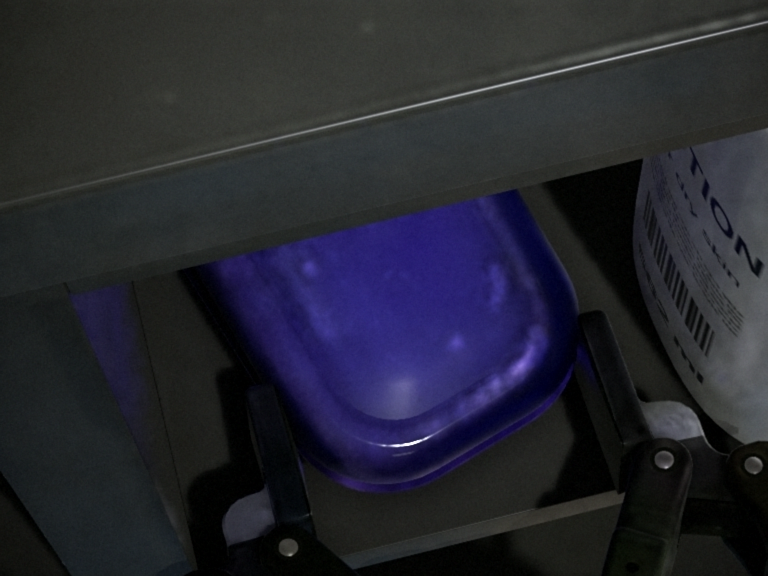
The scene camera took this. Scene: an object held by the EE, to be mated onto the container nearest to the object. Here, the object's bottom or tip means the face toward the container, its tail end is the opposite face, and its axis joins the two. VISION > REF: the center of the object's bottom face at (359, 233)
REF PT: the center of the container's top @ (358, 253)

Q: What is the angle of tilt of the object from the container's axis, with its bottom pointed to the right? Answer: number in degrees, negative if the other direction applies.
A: -6
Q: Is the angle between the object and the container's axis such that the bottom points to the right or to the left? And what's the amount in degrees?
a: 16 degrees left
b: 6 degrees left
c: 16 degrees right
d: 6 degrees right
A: b
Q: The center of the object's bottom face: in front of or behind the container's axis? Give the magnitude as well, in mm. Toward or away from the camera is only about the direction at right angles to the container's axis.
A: 0 mm
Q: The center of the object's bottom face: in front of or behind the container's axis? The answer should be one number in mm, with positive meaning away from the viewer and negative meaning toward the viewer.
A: 0
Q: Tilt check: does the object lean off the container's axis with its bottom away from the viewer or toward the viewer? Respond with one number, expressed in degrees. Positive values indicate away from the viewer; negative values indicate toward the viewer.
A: +14
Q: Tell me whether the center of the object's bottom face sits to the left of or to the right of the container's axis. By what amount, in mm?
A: 1 mm right
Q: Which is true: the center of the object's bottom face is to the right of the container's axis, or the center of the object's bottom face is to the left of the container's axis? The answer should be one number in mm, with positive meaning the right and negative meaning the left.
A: +1
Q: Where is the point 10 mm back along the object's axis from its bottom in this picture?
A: (364, 230)
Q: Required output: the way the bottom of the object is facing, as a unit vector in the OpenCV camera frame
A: [-0.11, 0.06, 0.99]
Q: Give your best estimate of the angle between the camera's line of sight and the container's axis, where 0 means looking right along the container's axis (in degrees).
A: 18
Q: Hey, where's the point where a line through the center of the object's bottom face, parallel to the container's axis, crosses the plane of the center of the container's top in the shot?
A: (361, 254)
